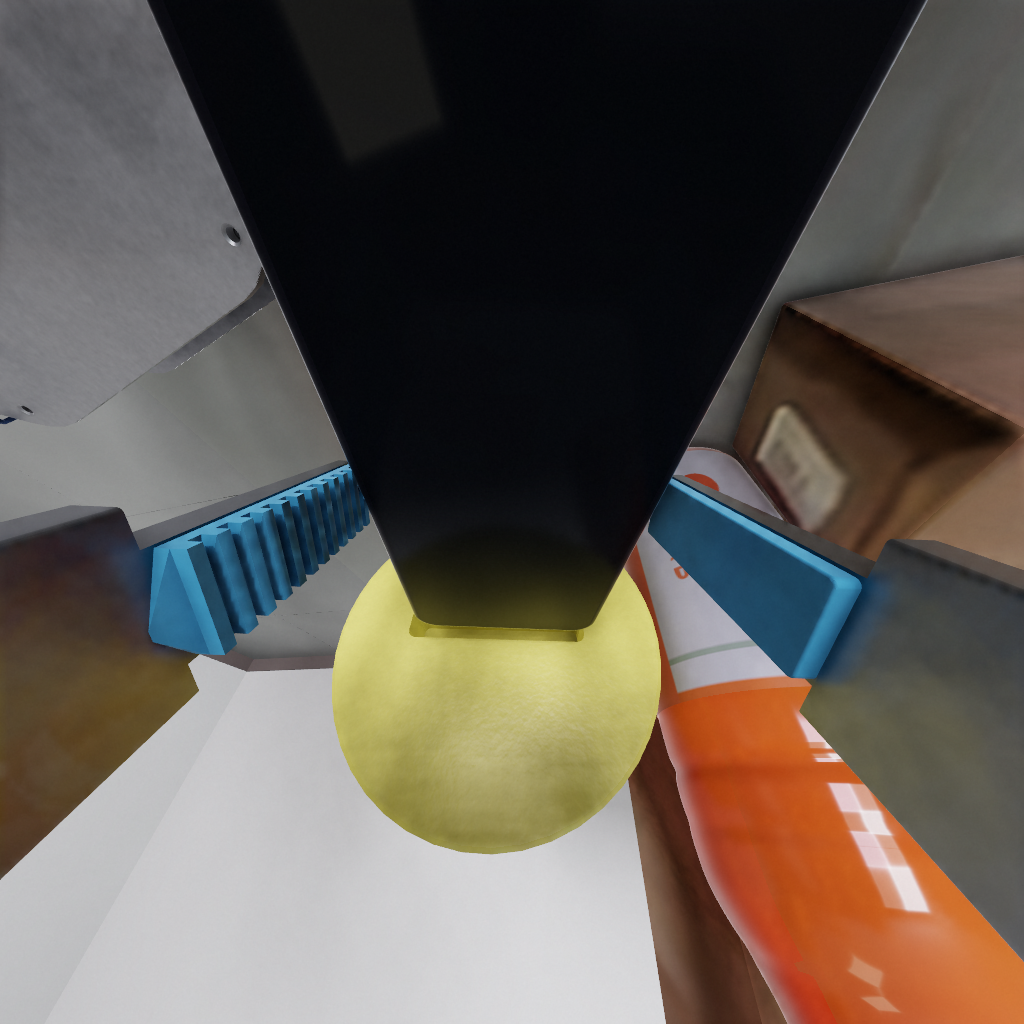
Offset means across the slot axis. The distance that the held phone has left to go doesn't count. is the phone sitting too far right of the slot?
yes
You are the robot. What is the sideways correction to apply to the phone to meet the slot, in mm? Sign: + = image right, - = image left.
-4.5 mm
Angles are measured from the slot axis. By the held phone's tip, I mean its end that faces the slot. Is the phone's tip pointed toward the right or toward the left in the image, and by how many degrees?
Toward the left, 4°
